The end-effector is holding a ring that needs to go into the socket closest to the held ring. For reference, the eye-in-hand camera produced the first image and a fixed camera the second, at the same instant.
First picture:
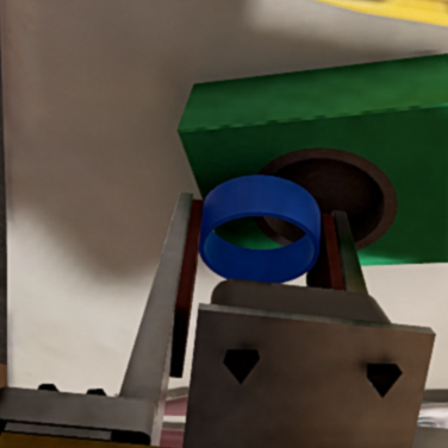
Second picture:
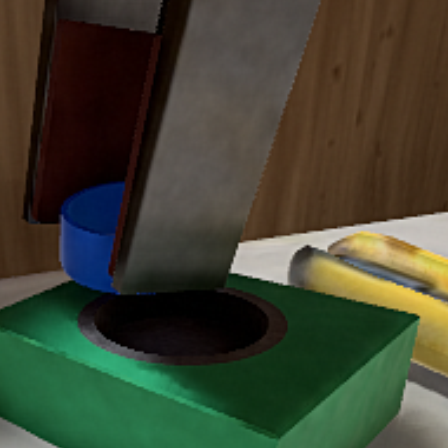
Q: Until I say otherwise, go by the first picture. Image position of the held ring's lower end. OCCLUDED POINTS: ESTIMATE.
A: [260, 216]
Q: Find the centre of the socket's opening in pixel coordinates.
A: [321, 206]
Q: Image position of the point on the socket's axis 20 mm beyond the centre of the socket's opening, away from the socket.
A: [317, 258]
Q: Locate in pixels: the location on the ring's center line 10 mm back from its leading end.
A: [259, 245]
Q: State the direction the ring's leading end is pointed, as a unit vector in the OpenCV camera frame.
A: [0.04, -0.77, 0.63]
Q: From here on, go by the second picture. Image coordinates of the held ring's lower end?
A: [135, 258]
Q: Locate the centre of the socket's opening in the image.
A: [179, 318]
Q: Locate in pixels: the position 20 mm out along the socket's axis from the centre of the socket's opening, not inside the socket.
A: [183, 222]
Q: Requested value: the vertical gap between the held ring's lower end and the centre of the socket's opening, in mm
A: 8.2 mm
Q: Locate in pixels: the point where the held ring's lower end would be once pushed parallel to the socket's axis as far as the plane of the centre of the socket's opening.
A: [134, 293]
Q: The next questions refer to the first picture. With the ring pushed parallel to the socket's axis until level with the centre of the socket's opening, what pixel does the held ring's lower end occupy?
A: [263, 196]
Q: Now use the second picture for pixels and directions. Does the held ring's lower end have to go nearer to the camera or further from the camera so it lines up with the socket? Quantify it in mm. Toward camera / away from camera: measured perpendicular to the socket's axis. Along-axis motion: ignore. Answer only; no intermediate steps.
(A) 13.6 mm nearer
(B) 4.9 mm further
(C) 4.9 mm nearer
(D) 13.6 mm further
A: A
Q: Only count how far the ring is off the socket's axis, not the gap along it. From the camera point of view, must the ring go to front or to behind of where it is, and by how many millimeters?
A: To front, 13.6 mm
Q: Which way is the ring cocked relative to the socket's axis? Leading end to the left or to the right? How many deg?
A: left, 0.5 degrees
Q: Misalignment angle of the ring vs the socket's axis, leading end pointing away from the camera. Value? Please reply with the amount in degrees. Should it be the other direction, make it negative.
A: 7.2
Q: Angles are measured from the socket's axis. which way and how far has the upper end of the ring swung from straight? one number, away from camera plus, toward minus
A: -7.2°
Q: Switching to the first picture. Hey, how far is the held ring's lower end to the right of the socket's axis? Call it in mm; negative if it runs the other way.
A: -16.6
